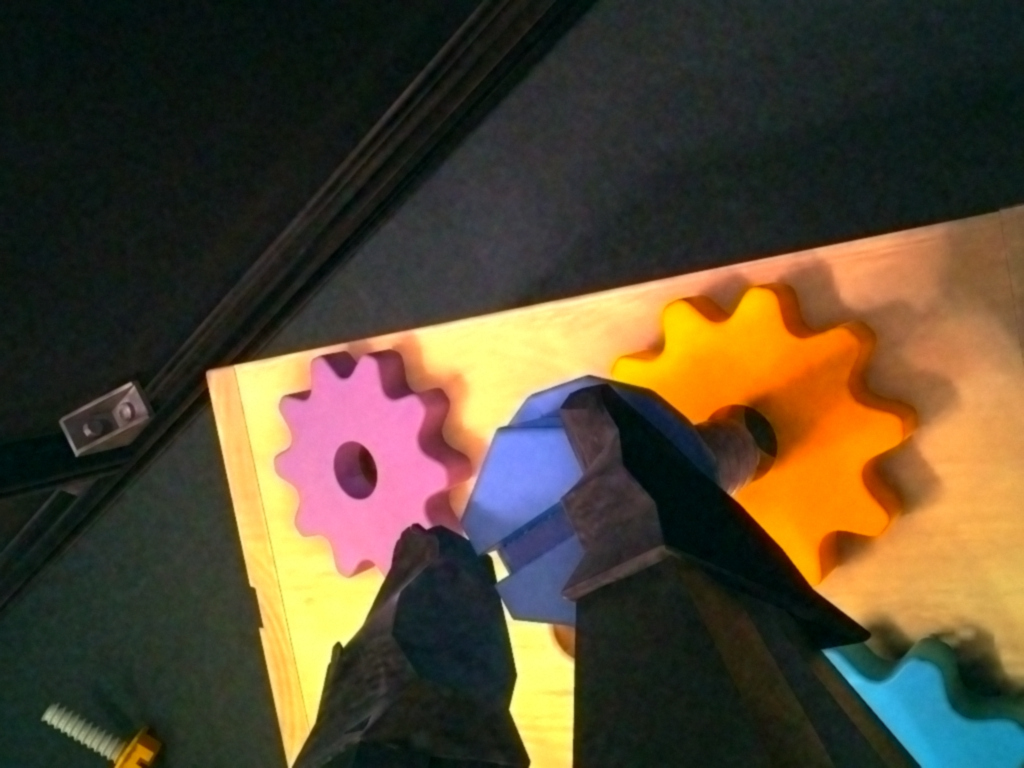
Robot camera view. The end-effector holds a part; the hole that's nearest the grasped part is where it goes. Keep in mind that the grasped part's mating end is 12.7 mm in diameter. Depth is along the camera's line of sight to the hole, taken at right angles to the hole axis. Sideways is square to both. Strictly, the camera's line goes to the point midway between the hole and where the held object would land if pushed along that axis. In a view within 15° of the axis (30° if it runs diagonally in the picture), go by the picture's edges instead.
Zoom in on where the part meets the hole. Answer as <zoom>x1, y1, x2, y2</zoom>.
<zoom>660, 360, 830, 530</zoom>
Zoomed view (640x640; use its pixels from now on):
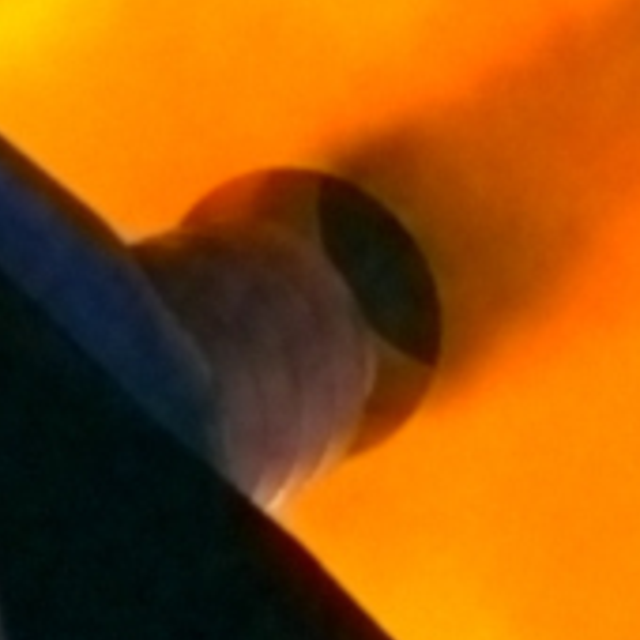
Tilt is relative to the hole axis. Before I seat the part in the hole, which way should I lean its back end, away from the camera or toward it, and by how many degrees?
Away from the camera, by 4 degrees.
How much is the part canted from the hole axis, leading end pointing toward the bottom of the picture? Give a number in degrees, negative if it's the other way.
2
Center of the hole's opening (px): (295, 314)
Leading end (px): (261, 335)
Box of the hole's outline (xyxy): [157, 169, 439, 459]
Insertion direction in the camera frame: [0.57, -0.16, 0.81]
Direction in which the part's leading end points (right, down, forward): [0.54, -0.09, 0.84]
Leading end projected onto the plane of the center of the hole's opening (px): (292, 319)
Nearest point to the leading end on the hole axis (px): (264, 331)
